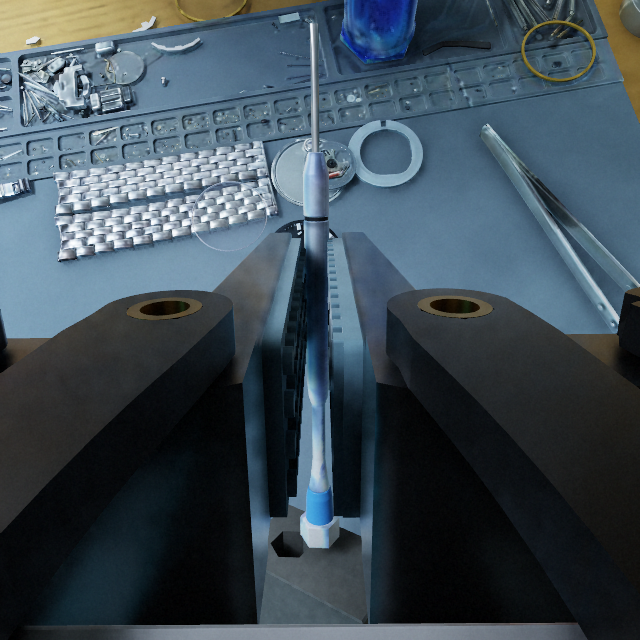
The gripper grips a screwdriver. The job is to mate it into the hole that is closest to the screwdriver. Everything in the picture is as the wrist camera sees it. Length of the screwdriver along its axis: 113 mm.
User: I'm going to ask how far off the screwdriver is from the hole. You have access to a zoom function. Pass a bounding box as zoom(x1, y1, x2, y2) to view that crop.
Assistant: zoom(240, 410, 450, 620)
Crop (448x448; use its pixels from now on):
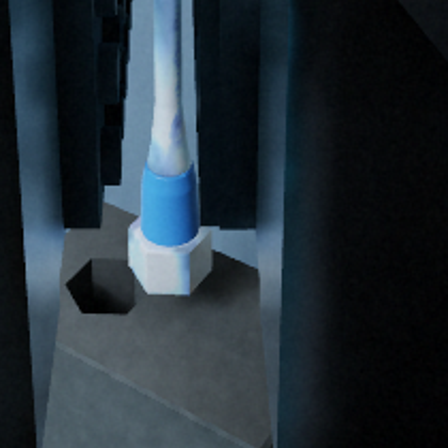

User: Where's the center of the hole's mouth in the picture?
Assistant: [108, 285]

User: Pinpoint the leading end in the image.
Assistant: [170, 269]

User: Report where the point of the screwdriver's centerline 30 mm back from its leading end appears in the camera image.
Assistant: [168, 41]

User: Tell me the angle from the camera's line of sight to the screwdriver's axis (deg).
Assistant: 49°

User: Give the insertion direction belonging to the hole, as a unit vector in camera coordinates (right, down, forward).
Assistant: [0.02, 0.94, 0.33]

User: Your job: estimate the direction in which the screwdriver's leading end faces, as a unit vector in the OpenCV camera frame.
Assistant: [0.01, 0.95, 0.32]

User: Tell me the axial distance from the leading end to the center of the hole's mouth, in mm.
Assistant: 4.6 mm

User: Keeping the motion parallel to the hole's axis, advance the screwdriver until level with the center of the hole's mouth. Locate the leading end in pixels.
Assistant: [171, 301]

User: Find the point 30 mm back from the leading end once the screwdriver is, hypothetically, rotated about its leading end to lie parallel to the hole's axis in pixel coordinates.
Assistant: [164, 43]

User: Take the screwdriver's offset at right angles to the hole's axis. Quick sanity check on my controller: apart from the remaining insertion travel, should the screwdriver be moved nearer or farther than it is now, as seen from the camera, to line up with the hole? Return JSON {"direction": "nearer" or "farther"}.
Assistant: {"direction": "farther"}
